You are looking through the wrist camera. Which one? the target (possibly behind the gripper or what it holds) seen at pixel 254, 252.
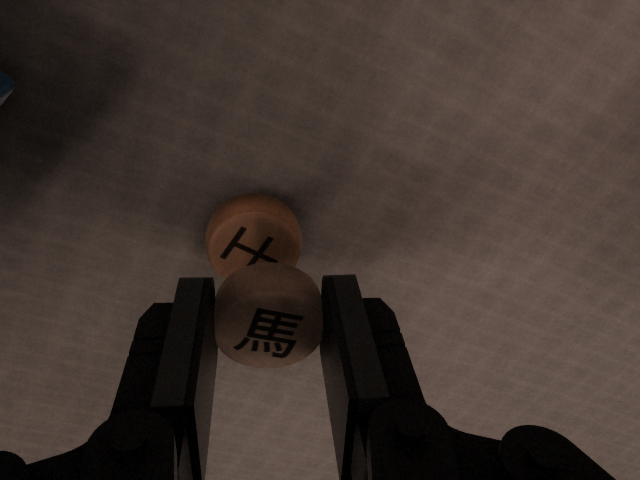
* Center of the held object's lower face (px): (268, 300)
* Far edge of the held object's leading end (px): (269, 336)
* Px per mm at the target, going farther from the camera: 3.1
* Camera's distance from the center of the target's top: 14.6 cm
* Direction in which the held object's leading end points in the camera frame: [-0.09, -0.61, 0.79]

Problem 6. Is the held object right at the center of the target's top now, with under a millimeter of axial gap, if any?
No
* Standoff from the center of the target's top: 19.3 mm
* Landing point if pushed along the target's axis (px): (266, 250)
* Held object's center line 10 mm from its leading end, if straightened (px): (270, 331)

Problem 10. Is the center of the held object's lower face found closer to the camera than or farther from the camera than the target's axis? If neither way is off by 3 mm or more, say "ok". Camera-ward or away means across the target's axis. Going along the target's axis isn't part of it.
ok

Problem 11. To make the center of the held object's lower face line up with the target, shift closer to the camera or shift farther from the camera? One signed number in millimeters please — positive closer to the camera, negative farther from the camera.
-0.5

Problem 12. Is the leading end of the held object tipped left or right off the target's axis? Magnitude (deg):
1 deg right

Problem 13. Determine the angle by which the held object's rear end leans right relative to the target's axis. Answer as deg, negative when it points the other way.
-1
